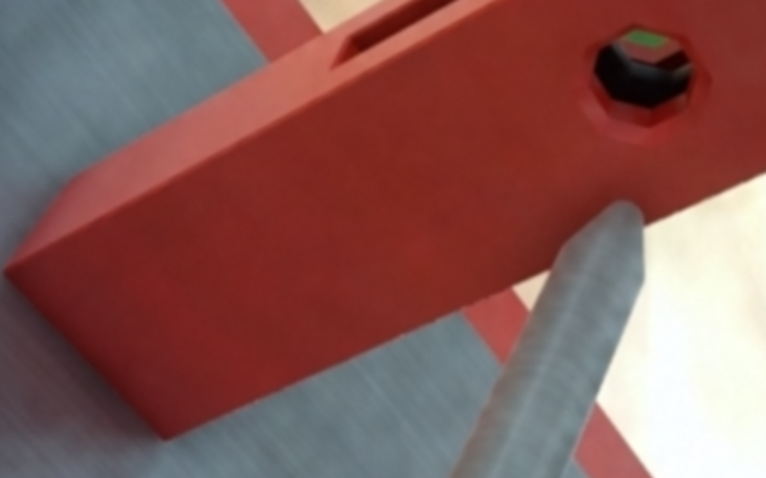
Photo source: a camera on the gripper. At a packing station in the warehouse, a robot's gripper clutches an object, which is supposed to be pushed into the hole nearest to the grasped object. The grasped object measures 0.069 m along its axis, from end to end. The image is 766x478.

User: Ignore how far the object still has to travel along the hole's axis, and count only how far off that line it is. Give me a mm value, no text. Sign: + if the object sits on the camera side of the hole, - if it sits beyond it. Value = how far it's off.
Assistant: -5.7

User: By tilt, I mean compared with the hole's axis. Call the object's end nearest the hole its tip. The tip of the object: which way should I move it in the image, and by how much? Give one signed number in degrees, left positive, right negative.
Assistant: 13.1°

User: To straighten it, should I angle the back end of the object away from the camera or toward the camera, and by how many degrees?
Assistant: Toward the camera, 8.0 degrees

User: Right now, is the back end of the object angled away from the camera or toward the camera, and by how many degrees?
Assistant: Away from the camera, 8.0 degrees
